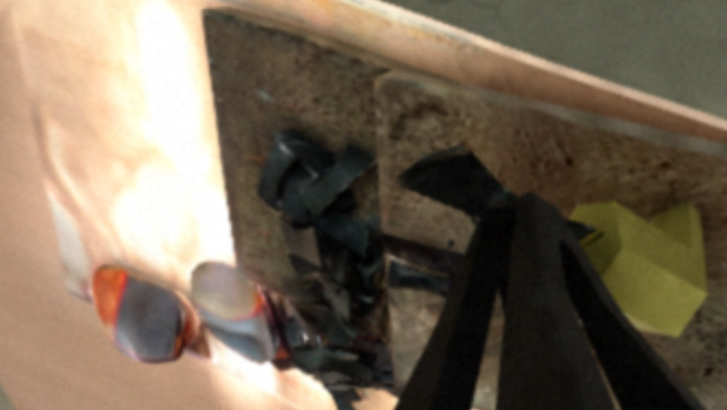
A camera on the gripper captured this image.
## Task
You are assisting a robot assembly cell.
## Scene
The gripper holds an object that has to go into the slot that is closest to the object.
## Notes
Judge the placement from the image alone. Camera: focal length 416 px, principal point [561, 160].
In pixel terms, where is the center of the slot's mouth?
[582, 247]
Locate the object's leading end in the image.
[574, 242]
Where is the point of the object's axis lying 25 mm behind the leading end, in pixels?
[526, 216]
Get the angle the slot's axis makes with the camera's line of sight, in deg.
52
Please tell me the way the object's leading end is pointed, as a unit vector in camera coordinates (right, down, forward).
[0.56, 0.43, 0.71]
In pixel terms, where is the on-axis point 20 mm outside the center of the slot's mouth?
[535, 222]
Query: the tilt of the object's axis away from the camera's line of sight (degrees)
37
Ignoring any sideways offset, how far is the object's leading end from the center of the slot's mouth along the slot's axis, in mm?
3.4 mm
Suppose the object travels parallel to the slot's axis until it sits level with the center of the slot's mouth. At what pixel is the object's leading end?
[581, 246]
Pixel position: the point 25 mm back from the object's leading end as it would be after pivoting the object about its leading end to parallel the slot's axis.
[512, 210]
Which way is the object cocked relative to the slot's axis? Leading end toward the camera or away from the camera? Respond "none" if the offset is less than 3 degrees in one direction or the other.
Away
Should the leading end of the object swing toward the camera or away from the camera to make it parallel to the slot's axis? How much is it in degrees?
16 degrees toward
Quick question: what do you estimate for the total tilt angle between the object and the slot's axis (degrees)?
16
